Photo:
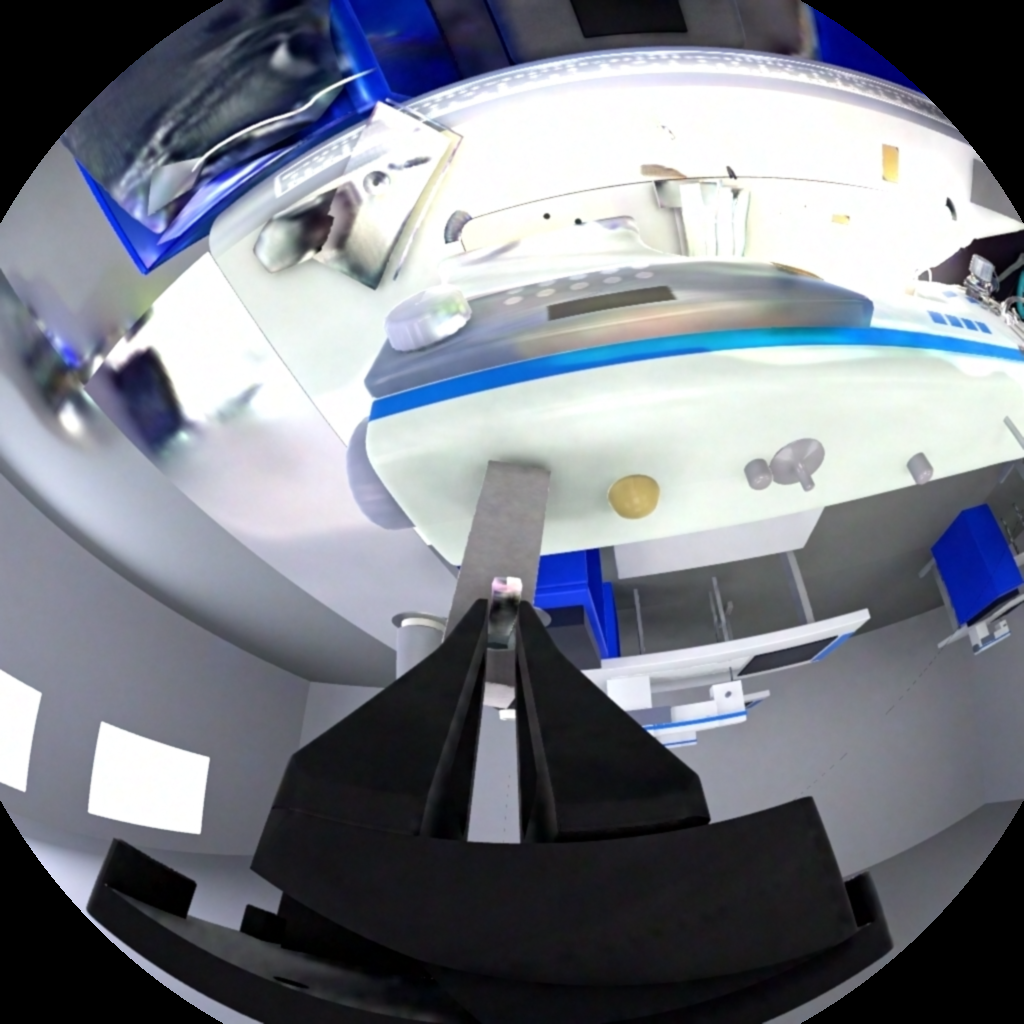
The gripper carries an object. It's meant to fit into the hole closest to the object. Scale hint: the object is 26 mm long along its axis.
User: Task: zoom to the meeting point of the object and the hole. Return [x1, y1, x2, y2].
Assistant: [420, 550, 540, 670]
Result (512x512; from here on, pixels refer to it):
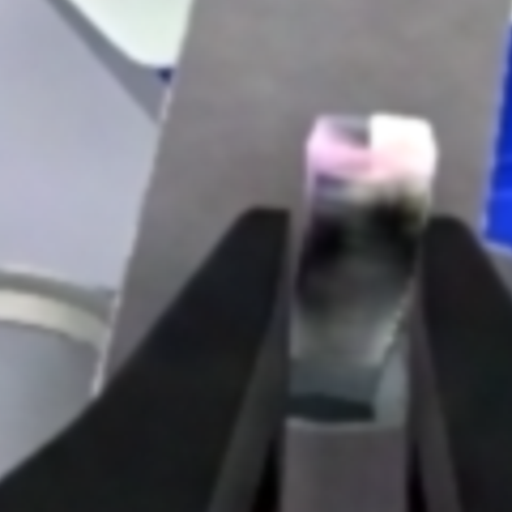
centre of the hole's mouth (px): [330, 375]
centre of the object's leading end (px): [337, 336]
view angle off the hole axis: 19.2°
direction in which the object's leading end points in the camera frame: [-0.10, 0.67, 0.74]
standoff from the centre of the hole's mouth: 1.9 mm
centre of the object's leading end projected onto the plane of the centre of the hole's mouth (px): [335, 345]

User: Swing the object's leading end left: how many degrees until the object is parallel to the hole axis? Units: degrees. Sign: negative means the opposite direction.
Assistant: 2.1

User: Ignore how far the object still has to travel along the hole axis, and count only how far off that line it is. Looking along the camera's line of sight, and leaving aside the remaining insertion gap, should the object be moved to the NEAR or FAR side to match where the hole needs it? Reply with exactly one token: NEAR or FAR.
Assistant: NEAR

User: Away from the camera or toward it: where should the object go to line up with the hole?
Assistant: Toward it

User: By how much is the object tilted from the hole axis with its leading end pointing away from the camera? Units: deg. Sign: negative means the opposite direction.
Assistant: -5.3
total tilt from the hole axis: 5.7°
